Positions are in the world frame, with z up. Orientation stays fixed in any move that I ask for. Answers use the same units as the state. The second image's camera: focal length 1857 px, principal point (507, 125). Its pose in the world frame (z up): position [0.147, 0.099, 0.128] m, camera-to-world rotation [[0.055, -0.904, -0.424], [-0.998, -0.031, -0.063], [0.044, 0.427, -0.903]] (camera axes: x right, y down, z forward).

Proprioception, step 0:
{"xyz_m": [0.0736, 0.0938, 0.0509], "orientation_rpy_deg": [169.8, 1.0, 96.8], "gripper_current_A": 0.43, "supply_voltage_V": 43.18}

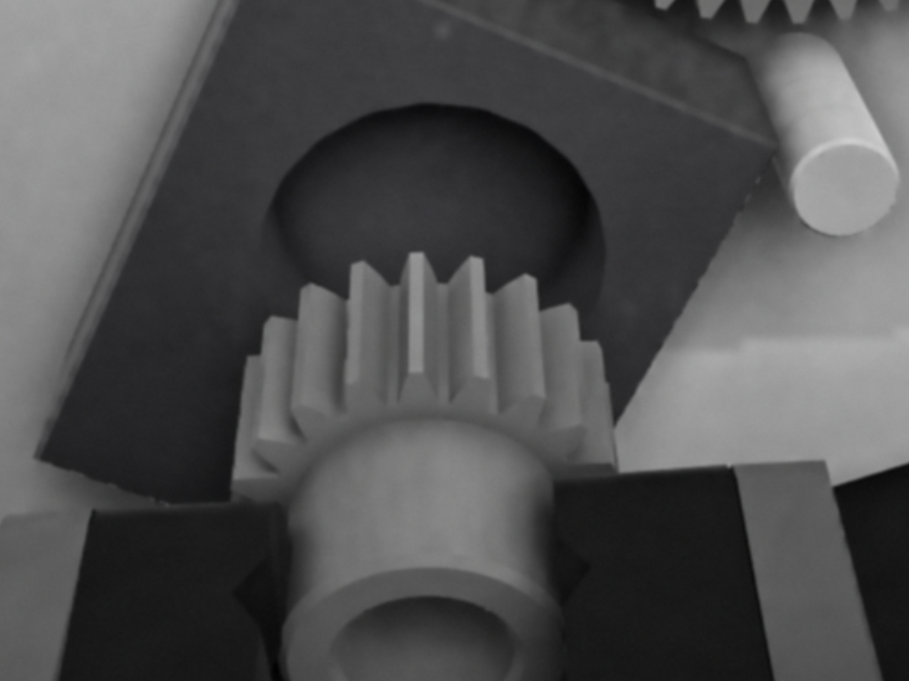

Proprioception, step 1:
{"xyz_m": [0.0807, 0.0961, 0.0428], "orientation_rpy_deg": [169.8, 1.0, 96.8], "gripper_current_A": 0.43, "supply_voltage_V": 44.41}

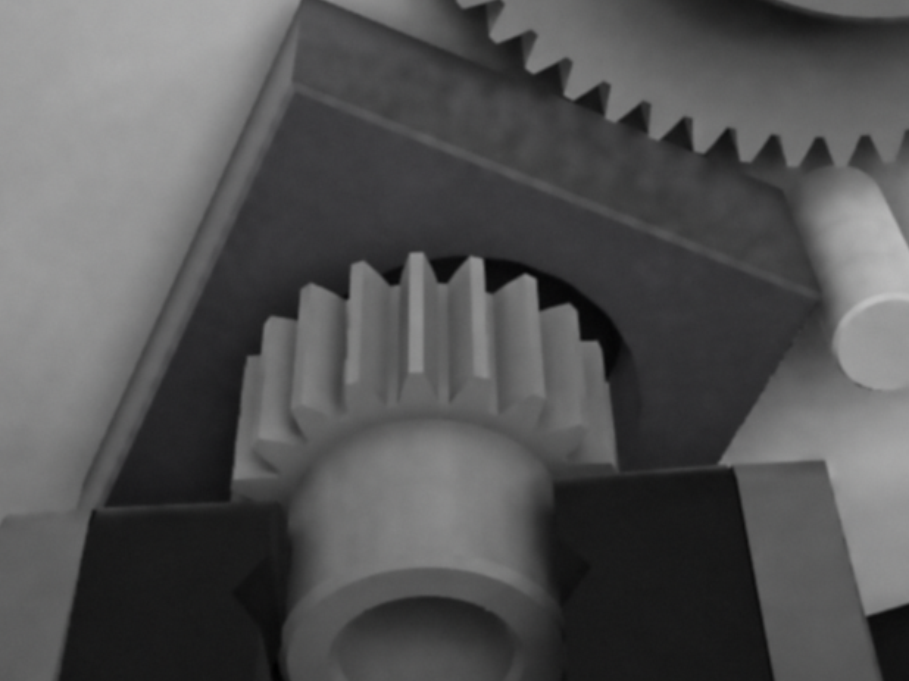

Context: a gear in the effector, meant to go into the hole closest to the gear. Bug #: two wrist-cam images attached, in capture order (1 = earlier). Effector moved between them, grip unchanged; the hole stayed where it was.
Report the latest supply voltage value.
44.41 V

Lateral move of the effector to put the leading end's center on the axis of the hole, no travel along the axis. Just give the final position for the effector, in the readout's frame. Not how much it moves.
[0.0737, 0.0933, 0.0428]
